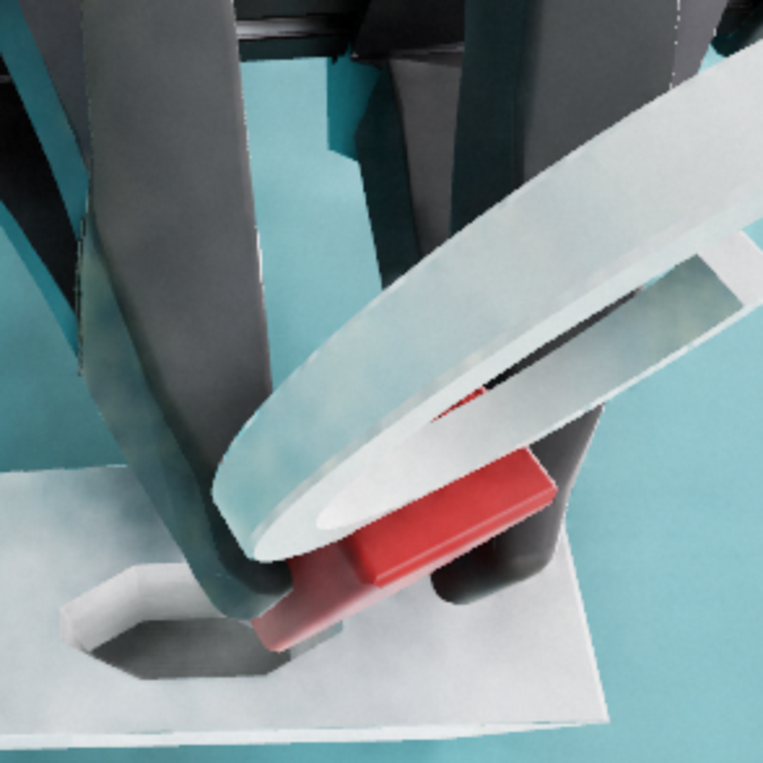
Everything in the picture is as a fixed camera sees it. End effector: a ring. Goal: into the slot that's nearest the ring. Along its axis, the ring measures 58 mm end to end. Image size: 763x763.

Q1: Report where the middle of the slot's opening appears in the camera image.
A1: (197, 618)
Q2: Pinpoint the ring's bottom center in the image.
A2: (302, 573)
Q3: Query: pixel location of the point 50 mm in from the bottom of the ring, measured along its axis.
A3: (667, 240)
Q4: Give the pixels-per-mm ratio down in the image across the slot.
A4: 9.5
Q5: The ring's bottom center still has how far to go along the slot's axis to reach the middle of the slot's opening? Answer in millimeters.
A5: Unclear from nearly end-on: roughly 0 to 11 mm. A side view would help.
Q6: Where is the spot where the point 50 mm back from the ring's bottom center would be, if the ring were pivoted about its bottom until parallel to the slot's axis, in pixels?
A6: (533, 249)
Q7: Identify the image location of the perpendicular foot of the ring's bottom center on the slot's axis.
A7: (201, 604)
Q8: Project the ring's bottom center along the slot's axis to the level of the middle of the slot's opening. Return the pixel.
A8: (289, 590)
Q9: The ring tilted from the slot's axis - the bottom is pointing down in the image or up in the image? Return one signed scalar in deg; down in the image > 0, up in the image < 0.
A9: 0
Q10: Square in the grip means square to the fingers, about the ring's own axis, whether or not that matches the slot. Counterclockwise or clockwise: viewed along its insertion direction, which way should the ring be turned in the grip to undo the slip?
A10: It should be turned clockwise in the grip.
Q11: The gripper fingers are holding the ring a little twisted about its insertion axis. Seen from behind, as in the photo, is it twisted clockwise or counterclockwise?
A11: Counterclockwise
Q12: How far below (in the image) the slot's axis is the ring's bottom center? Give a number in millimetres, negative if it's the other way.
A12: -2.8
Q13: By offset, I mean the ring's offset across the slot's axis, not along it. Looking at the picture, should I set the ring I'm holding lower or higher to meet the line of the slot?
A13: lower
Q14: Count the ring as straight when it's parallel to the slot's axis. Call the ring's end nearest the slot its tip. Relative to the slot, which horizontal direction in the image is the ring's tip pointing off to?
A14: Left
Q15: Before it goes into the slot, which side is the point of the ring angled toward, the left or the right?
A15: It's angled toward the left.
